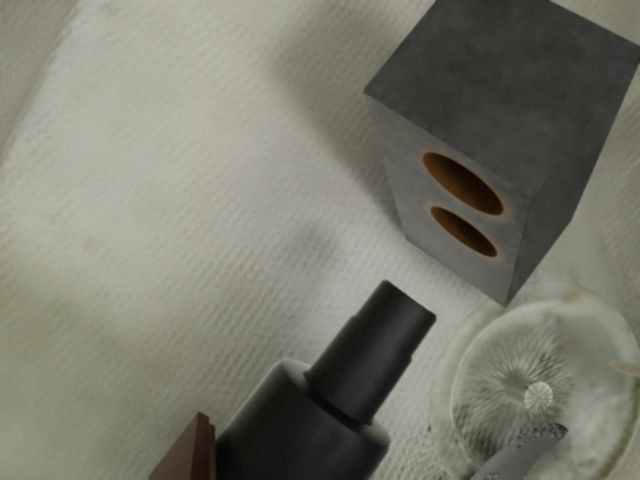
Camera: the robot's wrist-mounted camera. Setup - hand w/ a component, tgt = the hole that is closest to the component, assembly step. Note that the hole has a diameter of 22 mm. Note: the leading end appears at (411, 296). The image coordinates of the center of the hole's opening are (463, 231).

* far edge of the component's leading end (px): (411, 295)
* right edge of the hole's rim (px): (496, 256)
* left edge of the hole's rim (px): (430, 208)
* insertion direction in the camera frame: [0.62, -0.78, 0.11]
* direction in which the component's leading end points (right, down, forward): [0.58, -0.81, -0.04]
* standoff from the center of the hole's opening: 24.1 mm
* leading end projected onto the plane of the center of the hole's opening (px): (466, 224)
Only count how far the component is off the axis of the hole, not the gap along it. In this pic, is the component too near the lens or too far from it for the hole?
Too near
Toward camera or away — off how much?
8.4 mm toward the camera.
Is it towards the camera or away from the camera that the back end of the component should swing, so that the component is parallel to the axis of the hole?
towards
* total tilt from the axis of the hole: 9 deg
